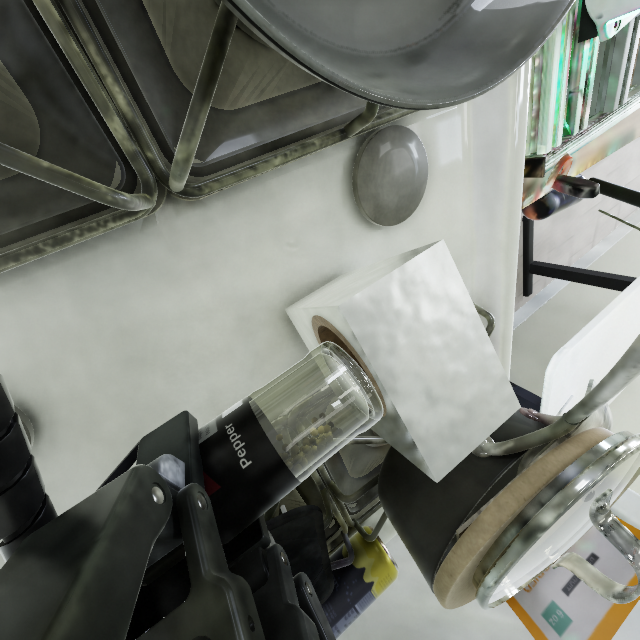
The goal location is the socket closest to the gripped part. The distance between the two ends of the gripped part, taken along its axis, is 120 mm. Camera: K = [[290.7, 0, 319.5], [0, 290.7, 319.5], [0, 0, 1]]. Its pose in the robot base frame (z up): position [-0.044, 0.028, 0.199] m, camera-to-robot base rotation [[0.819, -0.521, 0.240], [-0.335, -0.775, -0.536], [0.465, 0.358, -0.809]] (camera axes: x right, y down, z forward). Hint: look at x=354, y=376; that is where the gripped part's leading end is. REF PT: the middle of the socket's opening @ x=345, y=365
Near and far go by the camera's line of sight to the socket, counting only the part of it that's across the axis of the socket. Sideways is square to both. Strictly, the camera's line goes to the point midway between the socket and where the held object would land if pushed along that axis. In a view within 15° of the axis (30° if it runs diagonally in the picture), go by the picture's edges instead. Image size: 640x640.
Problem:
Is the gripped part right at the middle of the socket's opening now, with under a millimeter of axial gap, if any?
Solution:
yes
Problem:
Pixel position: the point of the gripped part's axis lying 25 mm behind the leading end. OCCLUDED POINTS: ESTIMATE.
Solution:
x=311, y=408
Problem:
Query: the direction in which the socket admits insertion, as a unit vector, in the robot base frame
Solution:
[1.00, 0.00, 0.00]
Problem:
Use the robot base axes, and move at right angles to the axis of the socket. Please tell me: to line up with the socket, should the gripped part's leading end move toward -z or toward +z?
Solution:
-z
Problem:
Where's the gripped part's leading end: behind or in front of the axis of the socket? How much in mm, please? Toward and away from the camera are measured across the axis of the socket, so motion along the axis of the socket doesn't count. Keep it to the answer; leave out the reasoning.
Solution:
5.1 mm in front
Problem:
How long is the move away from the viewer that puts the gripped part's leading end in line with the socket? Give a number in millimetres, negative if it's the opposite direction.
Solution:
+5.1
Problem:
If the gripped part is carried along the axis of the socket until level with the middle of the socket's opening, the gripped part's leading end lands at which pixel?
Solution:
x=355, y=375
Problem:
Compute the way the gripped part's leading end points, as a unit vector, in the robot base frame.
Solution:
[1.00, 0.02, -0.01]
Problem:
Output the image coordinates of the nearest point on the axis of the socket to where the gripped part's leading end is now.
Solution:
x=344, y=366
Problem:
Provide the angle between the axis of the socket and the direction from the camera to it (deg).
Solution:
77
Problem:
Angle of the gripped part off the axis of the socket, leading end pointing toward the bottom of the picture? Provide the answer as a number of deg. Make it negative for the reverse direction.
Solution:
-1
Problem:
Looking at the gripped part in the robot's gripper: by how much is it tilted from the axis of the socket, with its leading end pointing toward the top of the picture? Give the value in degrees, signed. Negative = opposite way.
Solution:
+1
